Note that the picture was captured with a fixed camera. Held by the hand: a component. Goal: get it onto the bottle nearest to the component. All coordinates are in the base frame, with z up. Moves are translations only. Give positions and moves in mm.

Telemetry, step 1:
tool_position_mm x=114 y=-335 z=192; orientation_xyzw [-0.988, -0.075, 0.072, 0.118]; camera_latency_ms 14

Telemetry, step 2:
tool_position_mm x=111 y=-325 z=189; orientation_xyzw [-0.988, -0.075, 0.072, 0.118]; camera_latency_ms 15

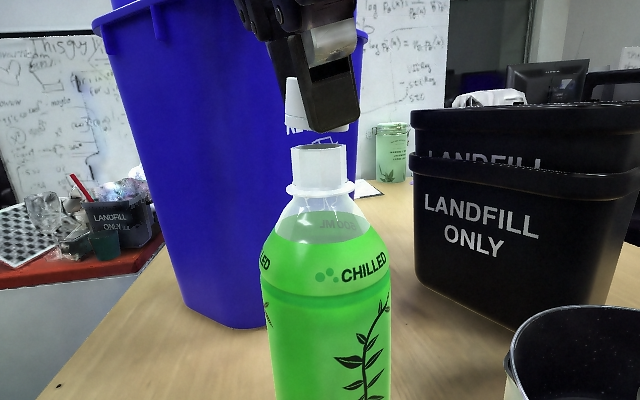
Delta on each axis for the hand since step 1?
x=-3 y=10 z=-3

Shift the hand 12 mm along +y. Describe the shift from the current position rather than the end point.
x=0 y=12 z=0
